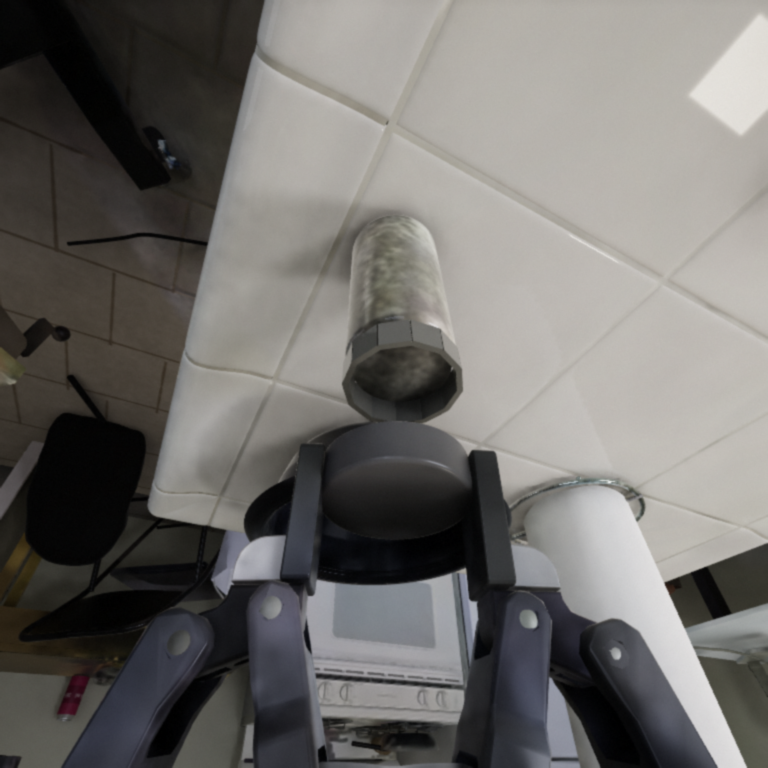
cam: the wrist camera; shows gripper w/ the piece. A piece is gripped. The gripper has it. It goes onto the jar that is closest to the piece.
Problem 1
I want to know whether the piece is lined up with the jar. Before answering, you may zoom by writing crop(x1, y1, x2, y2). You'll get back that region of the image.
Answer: crop(270, 290, 520, 540)
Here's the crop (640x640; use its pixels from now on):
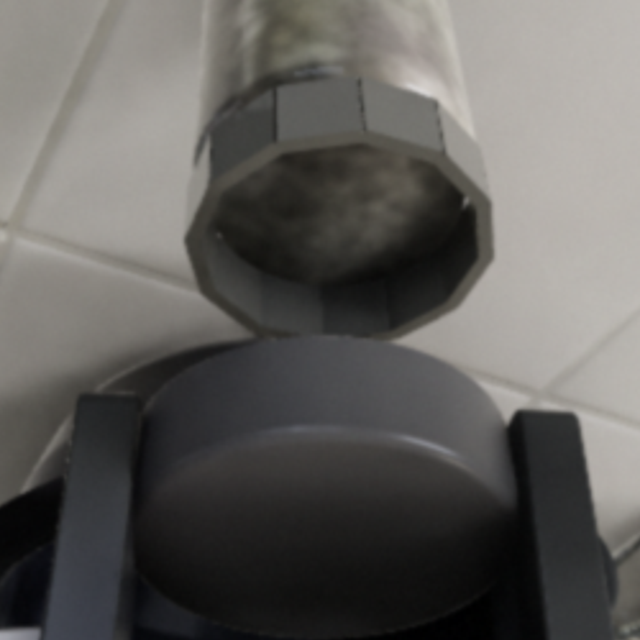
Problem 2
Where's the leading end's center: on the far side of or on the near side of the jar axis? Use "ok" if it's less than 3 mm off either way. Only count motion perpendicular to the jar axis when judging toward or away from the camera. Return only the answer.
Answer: Far side
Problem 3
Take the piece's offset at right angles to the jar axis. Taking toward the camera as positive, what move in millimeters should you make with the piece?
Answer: 12.1 mm
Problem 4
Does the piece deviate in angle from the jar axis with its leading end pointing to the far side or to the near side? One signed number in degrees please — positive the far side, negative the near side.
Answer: 1
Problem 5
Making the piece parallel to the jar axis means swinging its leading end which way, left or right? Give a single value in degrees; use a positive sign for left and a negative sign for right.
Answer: 1
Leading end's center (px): (320, 454)
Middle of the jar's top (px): (340, 251)
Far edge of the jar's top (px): (344, 348)
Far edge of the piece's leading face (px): (326, 549)
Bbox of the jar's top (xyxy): [185, 131, 494, 348]
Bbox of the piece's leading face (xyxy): [133, 333, 507, 549]
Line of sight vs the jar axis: 47 degrees
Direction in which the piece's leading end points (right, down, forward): [0.00, -0.71, 0.71]
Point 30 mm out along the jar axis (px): (353, 452)
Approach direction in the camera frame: [-0.02, -0.72, 0.69]
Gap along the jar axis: 22.2 mm
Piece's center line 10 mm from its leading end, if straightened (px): (323, 528)
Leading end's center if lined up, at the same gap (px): (350, 393)
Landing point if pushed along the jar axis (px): (314, 314)
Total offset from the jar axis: 12.7 mm
